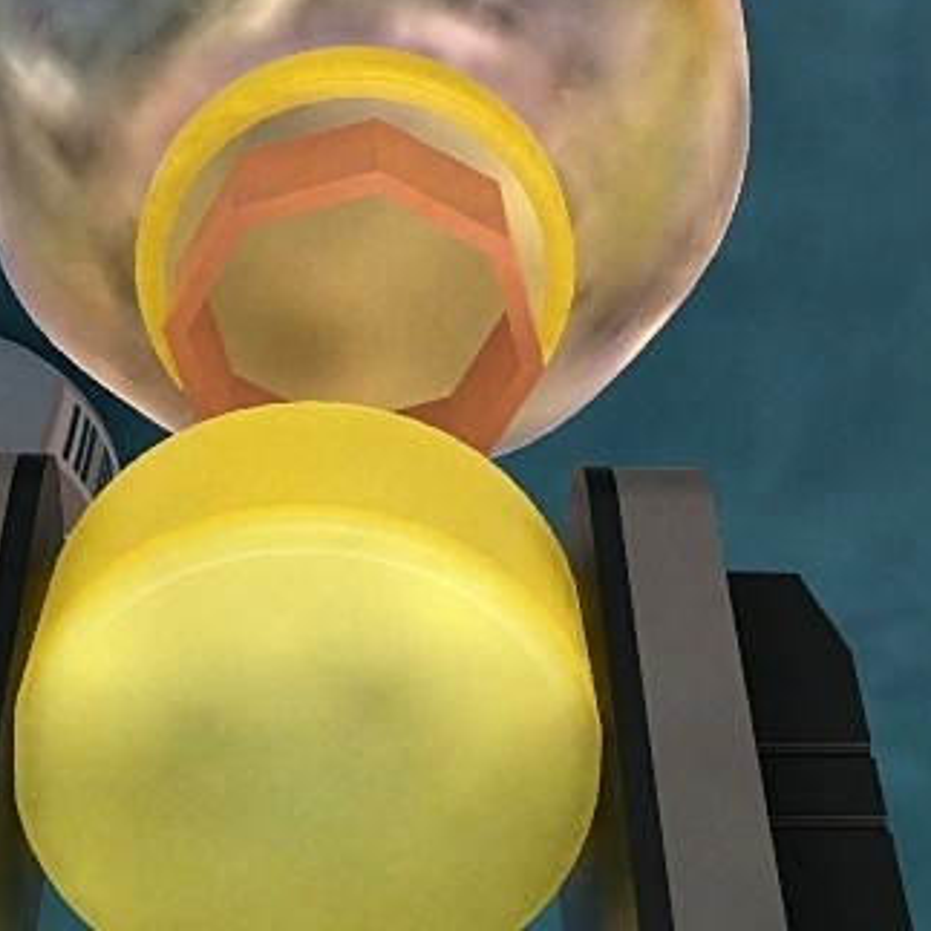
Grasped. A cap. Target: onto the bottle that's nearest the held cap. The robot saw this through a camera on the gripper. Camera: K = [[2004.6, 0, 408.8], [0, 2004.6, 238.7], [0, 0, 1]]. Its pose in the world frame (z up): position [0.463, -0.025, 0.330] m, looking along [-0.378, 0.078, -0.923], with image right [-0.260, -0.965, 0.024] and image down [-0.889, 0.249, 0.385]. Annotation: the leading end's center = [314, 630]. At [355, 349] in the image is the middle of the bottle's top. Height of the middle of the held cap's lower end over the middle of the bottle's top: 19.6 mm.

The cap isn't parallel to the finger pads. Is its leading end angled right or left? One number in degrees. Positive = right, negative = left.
1

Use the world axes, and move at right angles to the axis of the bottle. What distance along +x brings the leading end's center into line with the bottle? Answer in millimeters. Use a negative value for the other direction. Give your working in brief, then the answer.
Move right ≈ 2.1 mm, along [-0.29, -0.96, 0.00]
Move farther from the camera ≈ -7.8 mm, along [-0.96, 0.29, 0.00]
x: 2.1 × -0.29 + -7.8 × -0.96 = 6.9 mm
Final answer: 6.9

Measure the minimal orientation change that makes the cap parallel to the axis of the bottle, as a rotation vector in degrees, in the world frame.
[0, -1, 0]

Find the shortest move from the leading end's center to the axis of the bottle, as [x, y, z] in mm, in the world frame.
[6.9, -4.3, 0.0]

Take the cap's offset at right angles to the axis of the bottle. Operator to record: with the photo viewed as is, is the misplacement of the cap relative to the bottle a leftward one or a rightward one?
Leftward

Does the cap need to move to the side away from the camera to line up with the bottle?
No

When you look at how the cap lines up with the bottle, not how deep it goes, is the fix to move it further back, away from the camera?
No
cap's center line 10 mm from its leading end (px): [308, 739]
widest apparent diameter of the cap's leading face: 530 px
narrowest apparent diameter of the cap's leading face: 454 px
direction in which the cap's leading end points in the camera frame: [-0.01, -0.37, 0.93]
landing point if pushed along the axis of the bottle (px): [320, 458]
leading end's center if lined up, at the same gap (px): [355, 507]
